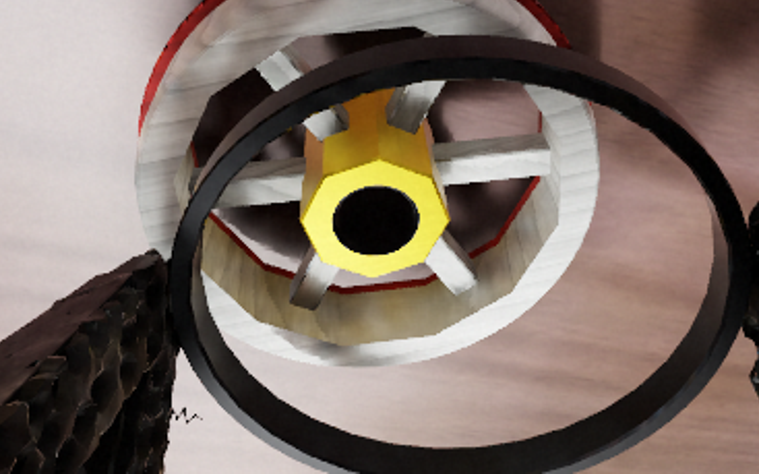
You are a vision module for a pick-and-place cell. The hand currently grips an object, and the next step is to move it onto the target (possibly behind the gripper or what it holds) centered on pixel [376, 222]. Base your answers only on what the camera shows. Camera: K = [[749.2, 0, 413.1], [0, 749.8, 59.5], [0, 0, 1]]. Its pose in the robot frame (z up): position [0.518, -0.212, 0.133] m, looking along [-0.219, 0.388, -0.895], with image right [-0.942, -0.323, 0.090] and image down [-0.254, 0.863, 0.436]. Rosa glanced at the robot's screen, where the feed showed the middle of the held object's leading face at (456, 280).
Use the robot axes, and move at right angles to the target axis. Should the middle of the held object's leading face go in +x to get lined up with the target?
Yes

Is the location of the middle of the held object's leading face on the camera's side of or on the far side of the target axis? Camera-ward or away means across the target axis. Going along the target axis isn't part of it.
Far side

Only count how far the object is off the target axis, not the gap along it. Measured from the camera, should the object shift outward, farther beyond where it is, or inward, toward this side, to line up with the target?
Inward

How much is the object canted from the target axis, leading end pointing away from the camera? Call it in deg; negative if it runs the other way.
-1

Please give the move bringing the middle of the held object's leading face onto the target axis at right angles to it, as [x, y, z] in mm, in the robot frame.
[11.3, -1.5, 0.0]

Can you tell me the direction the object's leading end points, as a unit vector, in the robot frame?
[-0.07, -0.05, -1.00]

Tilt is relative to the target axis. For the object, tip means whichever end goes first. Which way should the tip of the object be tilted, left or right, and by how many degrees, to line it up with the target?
Left, 5 degrees

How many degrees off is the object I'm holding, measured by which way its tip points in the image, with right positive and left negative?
5°

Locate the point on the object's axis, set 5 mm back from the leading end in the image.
(459, 309)

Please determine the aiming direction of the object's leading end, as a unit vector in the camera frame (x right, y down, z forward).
[-0.01, -0.46, 0.89]

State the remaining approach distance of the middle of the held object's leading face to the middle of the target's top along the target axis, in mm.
7 mm

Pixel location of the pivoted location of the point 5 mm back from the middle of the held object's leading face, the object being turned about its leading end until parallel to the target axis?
(462, 308)

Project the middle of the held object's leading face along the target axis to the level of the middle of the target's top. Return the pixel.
(450, 247)

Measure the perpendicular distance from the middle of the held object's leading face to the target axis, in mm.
11 mm
